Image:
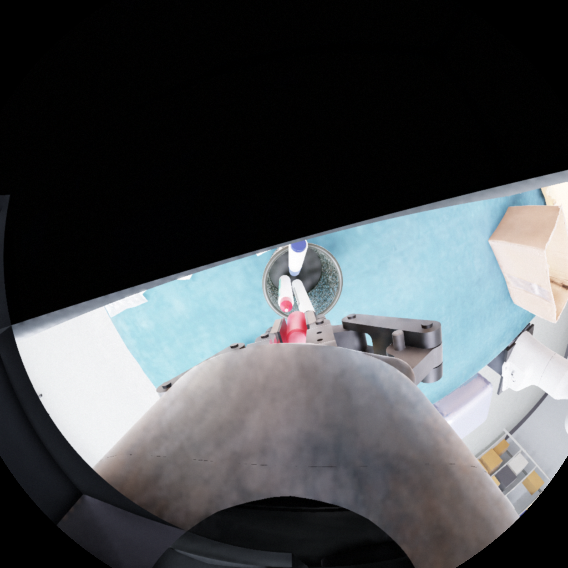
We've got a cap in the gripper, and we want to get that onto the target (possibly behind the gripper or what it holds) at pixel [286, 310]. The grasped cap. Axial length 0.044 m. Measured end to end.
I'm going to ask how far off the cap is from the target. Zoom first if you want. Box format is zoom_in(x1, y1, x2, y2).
zoom_in(240, 260, 340, 360)
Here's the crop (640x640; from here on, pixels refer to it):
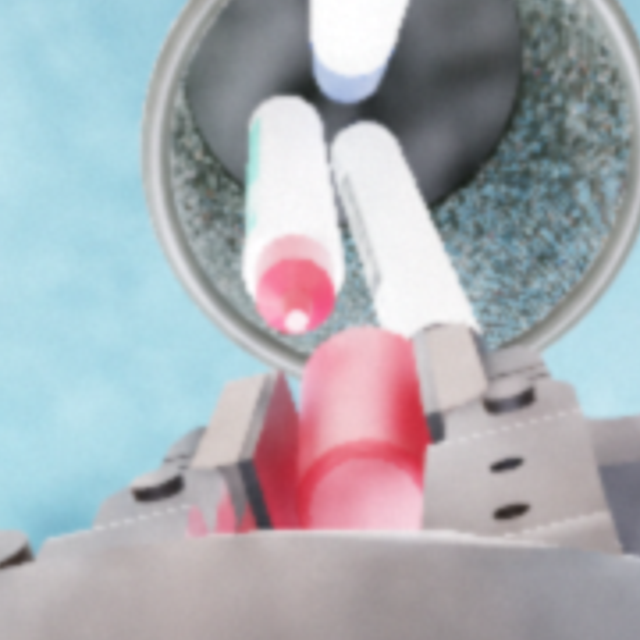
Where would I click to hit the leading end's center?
(368, 391)
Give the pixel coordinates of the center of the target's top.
(297, 321)
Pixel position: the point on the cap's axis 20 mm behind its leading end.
(367, 438)
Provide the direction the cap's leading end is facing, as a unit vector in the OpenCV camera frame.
[0.06, -0.12, 0.99]
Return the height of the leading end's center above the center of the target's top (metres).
0.0276
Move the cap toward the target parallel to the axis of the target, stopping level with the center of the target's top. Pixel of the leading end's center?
(349, 319)
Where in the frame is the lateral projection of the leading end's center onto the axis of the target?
(309, 393)
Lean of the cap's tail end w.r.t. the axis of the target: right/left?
left
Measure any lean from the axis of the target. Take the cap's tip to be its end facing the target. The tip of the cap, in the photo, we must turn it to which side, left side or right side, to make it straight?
left
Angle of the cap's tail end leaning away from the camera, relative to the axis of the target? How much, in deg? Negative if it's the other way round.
-8
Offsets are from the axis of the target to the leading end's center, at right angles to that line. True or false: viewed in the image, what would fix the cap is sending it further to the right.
False
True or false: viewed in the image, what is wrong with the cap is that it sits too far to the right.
True
